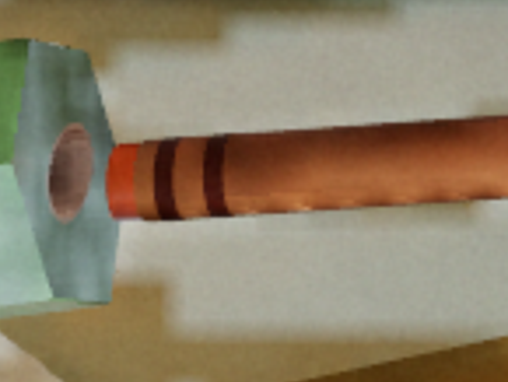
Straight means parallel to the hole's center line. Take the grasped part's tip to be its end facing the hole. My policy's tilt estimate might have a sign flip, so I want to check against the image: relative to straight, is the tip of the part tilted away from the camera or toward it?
The tip is tilted toward the camera.
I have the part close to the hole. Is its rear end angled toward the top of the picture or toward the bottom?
Bottom
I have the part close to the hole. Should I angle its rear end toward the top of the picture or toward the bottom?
Top
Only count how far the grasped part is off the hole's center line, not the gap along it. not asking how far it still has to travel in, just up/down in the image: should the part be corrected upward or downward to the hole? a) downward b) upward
b
